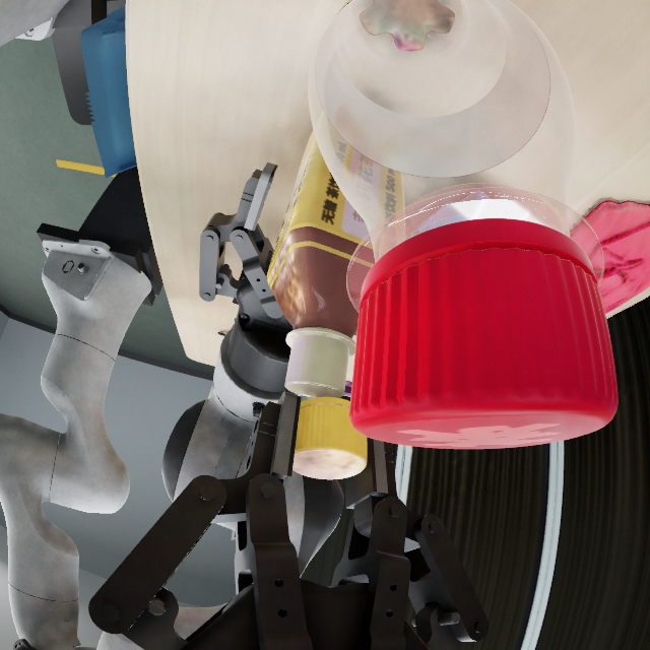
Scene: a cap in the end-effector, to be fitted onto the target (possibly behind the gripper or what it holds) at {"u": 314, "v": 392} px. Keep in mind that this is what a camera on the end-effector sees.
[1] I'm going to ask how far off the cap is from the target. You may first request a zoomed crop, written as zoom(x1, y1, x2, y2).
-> zoom(210, 330, 390, 510)
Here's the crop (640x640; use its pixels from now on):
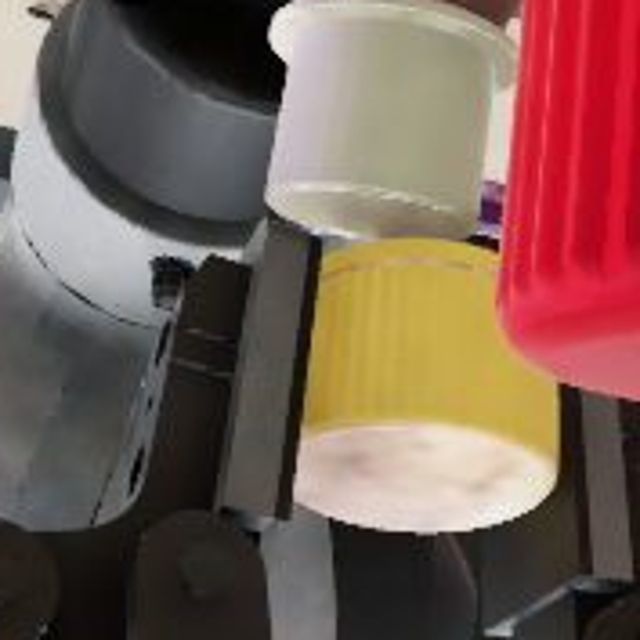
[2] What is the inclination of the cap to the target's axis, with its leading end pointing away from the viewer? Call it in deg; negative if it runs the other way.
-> 23
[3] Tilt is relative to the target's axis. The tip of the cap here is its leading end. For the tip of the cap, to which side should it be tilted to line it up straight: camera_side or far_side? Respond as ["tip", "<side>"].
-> ["tip", "camera_side"]
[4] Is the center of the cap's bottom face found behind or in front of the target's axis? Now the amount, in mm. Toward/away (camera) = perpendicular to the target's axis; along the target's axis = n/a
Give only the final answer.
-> behind, 2 mm
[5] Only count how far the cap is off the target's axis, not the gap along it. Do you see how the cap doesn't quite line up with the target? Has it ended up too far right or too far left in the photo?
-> It's ended up too far right.
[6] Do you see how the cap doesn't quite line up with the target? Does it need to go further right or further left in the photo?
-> It needs to go further left.
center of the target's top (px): [369, 220]
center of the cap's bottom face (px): [421, 314]
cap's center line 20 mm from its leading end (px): [412, 466]
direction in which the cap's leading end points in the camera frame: [0.05, -0.66, 0.75]
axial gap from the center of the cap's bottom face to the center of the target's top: 10 mm
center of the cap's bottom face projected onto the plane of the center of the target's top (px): [432, 233]
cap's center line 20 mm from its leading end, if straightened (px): [397, 479]
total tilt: 23°
